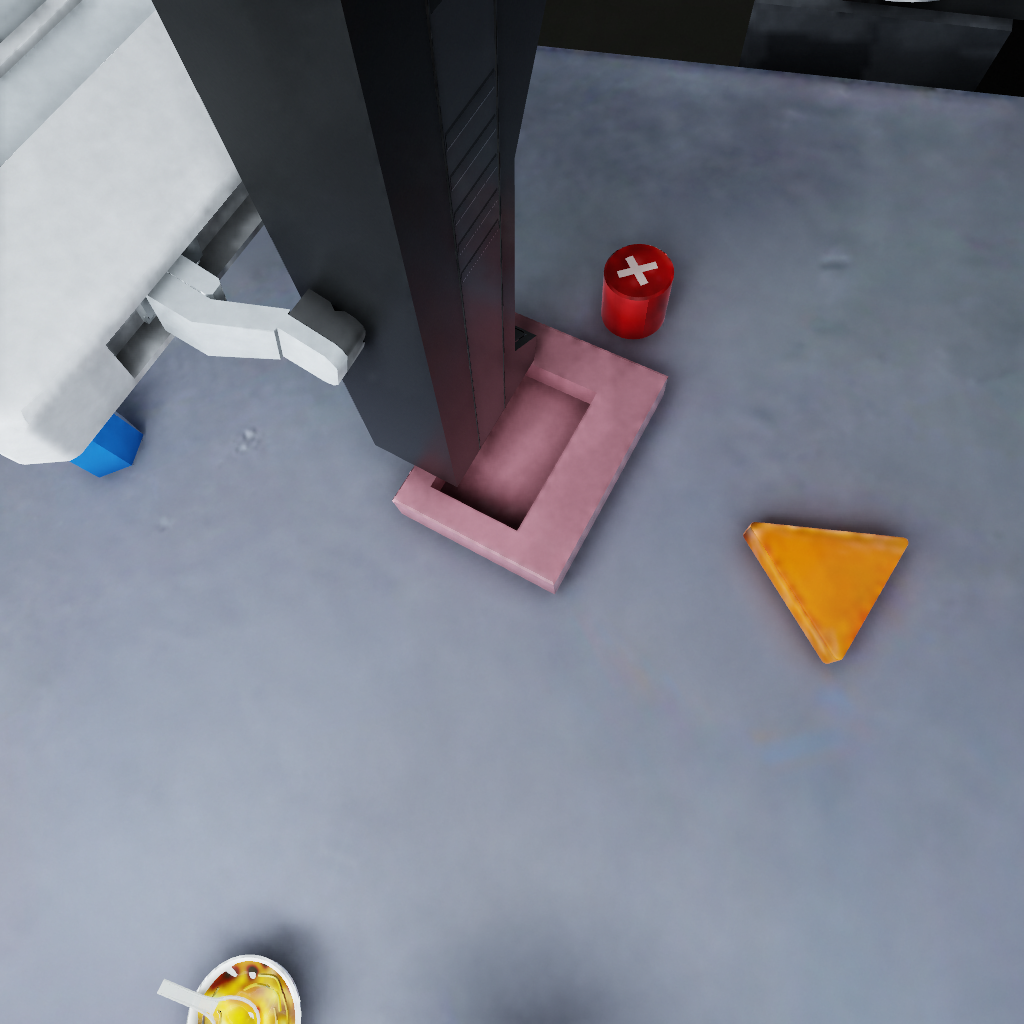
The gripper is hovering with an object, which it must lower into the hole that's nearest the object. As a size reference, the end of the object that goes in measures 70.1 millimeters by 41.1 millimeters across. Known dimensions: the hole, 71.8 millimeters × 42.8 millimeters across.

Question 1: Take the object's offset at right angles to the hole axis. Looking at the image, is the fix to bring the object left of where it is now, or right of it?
The fix is to bring it right.
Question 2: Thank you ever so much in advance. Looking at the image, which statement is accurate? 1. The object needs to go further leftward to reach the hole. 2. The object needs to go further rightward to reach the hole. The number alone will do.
2
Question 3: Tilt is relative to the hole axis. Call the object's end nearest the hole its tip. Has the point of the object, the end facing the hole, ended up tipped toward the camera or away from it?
Away from it
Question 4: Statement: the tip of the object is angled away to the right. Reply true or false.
false
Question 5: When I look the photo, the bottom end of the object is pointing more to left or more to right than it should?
left
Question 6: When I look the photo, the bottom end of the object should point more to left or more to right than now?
right
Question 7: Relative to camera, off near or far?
Far
